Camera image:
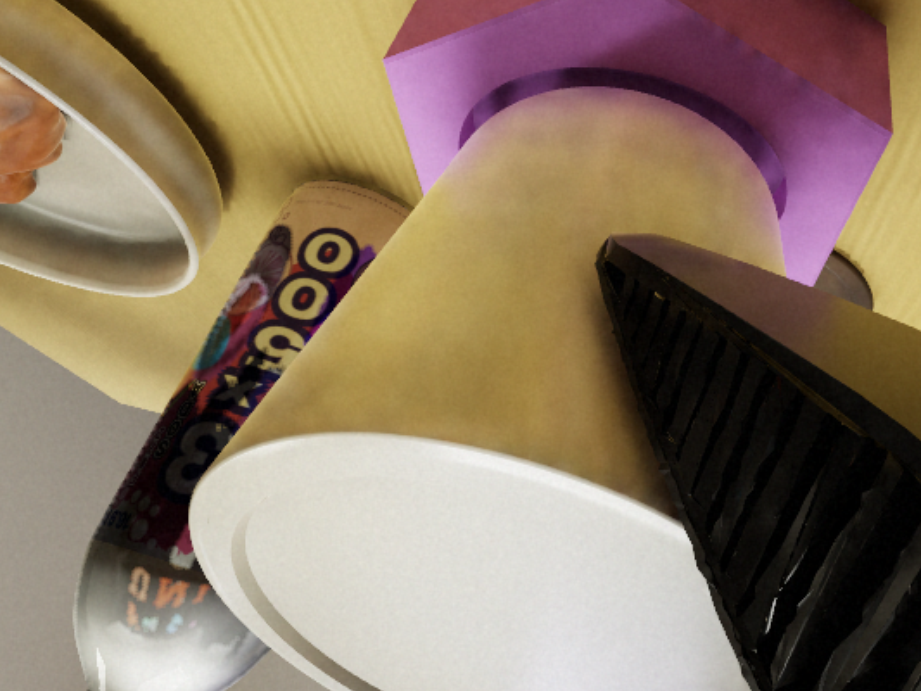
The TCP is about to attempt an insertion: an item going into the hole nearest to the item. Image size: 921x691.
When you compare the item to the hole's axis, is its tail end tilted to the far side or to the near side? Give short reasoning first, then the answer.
If it were straight, the item would be seen about 57° from end-on
It's seen about 38° from end-on
Its tail end leans 57 - 38 = 19° to the near side, so its leading end points to the far side
=> Near side
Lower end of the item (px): (604, 228)
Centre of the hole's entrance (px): (614, 185)
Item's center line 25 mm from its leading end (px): (586, 301)
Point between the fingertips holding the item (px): (467, 330)
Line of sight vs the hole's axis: 53 degrees
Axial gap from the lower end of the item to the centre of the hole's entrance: 13.1 mm
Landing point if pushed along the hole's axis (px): (614, 185)
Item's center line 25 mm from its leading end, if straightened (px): (582, 323)
